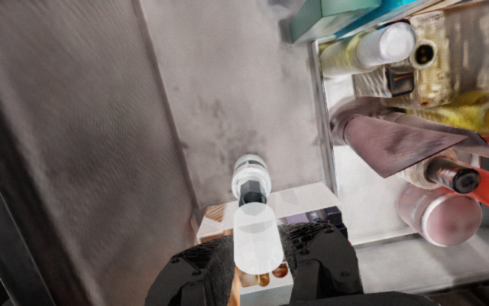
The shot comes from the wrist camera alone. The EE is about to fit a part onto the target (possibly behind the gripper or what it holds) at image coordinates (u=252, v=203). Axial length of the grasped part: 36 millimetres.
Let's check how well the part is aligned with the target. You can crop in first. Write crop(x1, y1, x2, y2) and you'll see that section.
crop(200, 140, 320, 260)
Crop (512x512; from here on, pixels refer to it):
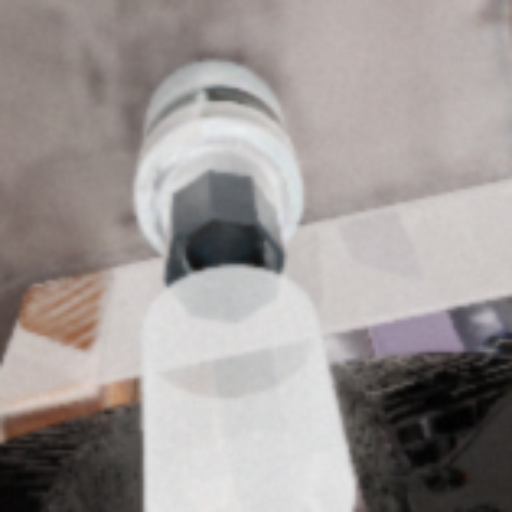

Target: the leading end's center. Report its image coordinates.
[229, 334]

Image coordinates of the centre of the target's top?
[224, 268]

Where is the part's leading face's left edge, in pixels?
[141, 342]

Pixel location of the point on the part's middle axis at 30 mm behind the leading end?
[247, 476]

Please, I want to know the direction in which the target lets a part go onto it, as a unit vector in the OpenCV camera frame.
[0.00, -0.25, 0.97]

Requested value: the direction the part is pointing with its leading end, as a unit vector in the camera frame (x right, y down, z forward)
[-0.05, -0.48, 0.87]

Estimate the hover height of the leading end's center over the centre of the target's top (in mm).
35.1 mm

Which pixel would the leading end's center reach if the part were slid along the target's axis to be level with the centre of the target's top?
[223, 248]

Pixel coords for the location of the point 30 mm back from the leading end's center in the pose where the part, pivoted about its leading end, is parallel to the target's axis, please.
[237, 436]

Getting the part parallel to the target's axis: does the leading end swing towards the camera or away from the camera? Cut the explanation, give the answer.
Away

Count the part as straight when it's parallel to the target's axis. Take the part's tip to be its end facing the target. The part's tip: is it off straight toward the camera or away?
Toward, by 14.5°.

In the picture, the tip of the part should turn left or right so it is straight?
right

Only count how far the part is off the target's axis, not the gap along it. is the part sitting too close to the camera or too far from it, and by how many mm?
too close to the camera, 4.5 mm

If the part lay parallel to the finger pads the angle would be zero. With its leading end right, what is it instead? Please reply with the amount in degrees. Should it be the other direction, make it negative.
0.1
